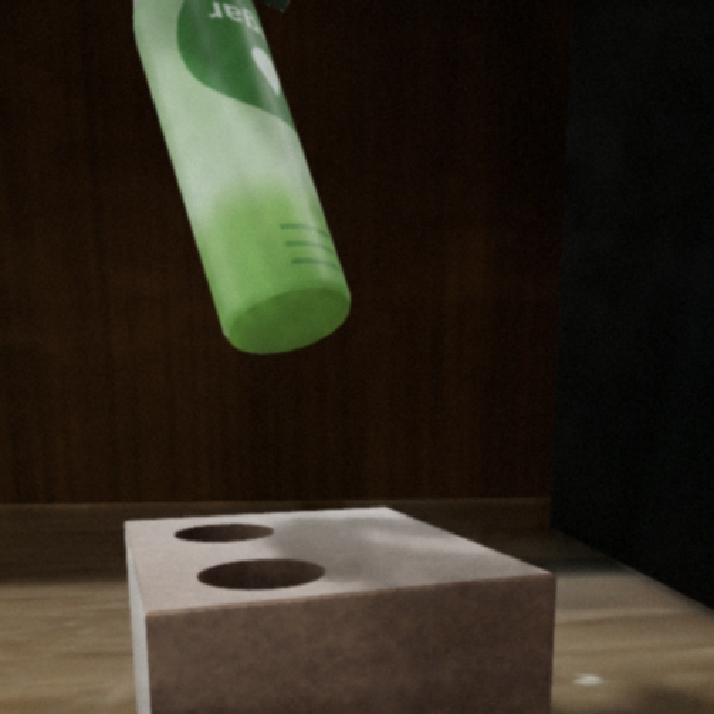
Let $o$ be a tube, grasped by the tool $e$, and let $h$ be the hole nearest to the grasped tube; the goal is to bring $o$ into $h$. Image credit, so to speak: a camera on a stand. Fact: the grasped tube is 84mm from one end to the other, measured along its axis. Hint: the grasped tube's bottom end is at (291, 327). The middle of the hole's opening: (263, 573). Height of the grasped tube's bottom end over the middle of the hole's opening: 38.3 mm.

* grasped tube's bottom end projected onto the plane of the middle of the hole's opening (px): (297, 582)
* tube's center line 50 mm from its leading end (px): (196, 31)
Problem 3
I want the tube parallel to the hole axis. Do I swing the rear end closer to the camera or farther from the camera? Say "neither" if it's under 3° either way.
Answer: closer
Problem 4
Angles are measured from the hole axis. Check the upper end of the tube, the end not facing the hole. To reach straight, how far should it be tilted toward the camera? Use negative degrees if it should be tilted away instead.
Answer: 21°
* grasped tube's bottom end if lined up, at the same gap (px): (255, 330)
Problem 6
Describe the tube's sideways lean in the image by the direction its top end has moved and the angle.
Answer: Left, 15°
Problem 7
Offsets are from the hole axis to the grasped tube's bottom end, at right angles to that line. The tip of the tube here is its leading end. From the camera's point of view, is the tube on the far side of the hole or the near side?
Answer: The near side
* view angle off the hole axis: 76°
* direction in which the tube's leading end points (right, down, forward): [0.31, 0.94, -0.12]
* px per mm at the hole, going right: 6.2
